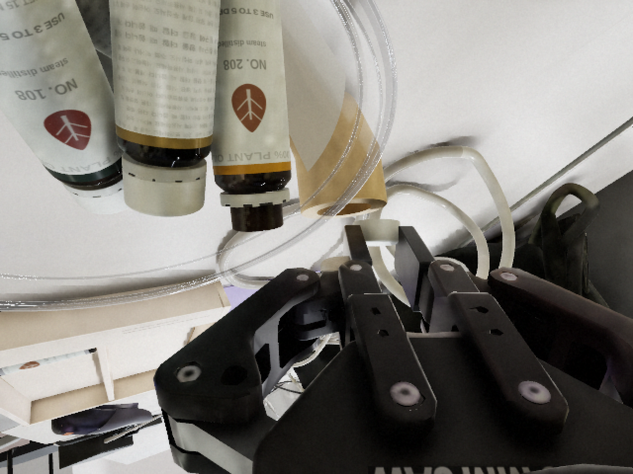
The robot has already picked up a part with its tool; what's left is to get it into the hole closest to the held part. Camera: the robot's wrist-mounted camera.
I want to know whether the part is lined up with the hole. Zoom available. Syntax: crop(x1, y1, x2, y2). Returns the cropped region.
crop(290, 90, 490, 290)
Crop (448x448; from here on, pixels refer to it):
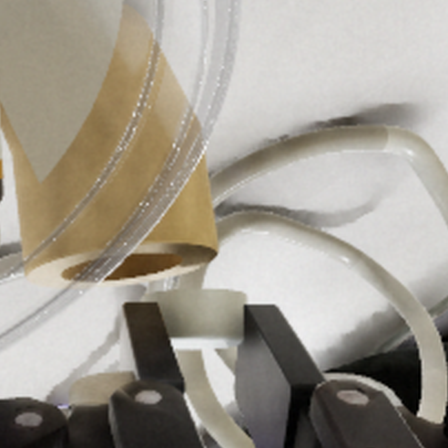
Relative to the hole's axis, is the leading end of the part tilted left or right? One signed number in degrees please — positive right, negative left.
7
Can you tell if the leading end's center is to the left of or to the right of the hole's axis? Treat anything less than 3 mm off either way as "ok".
Right
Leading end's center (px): [194, 296]
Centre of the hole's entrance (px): [121, 268]
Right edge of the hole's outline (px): [183, 259]
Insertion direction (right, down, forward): [-0.11, -0.98, 0.14]
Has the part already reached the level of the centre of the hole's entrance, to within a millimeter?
No
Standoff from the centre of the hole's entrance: 8.1 mm
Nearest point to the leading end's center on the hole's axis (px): [126, 305]
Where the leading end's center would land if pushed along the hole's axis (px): [188, 259]
